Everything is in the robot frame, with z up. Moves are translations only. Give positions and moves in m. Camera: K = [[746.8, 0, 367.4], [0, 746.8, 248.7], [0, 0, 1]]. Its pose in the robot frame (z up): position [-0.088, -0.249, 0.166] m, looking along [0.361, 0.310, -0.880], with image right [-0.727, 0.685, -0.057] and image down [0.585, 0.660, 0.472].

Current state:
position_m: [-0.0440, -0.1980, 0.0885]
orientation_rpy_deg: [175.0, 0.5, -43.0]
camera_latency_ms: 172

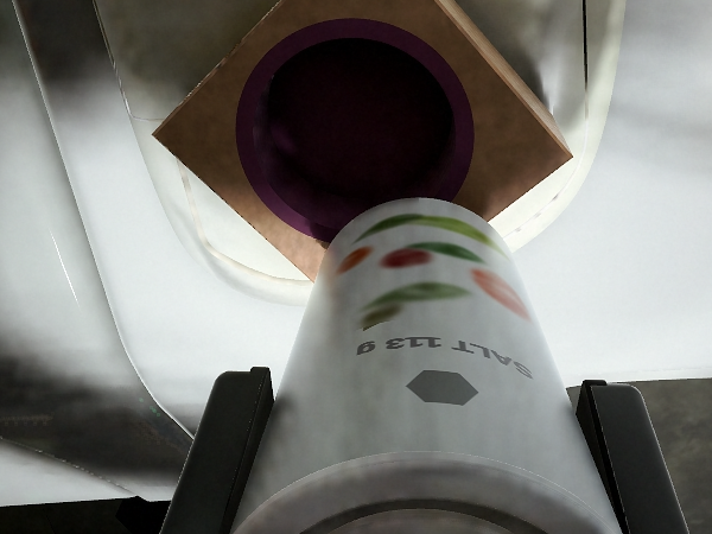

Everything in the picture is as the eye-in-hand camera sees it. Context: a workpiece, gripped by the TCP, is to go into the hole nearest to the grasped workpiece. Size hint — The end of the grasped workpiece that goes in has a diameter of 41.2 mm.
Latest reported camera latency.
172 ms
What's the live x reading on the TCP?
-0.0440 m
